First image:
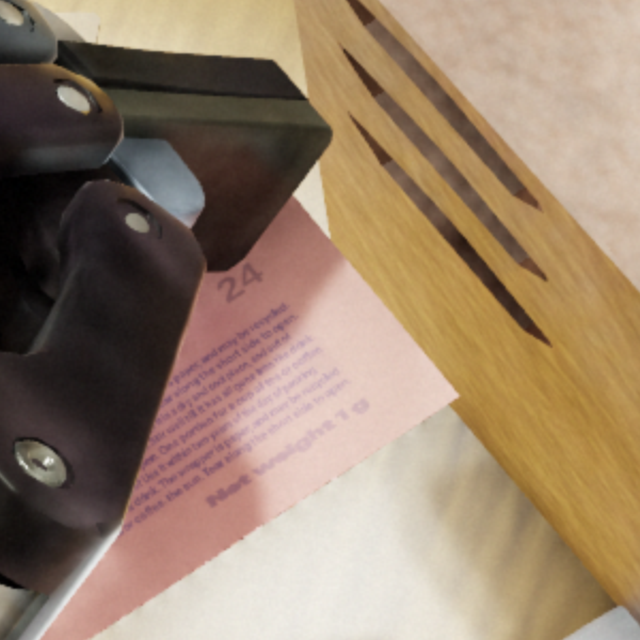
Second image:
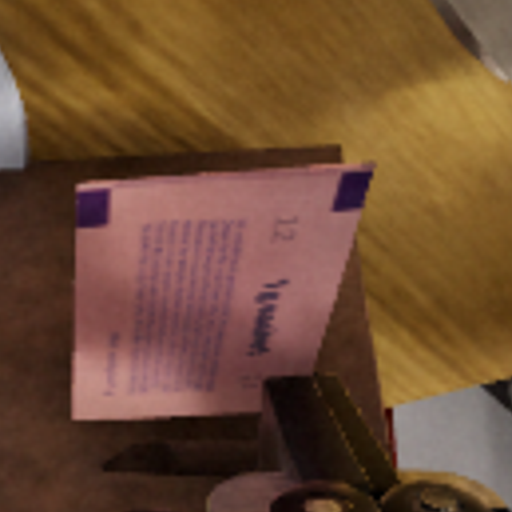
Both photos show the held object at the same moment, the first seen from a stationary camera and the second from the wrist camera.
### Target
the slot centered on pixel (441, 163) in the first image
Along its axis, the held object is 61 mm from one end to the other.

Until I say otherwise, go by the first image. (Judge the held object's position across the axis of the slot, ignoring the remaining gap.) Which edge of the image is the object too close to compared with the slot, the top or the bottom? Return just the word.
bottom

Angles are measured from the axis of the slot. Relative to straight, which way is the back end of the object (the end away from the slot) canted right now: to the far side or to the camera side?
Far side
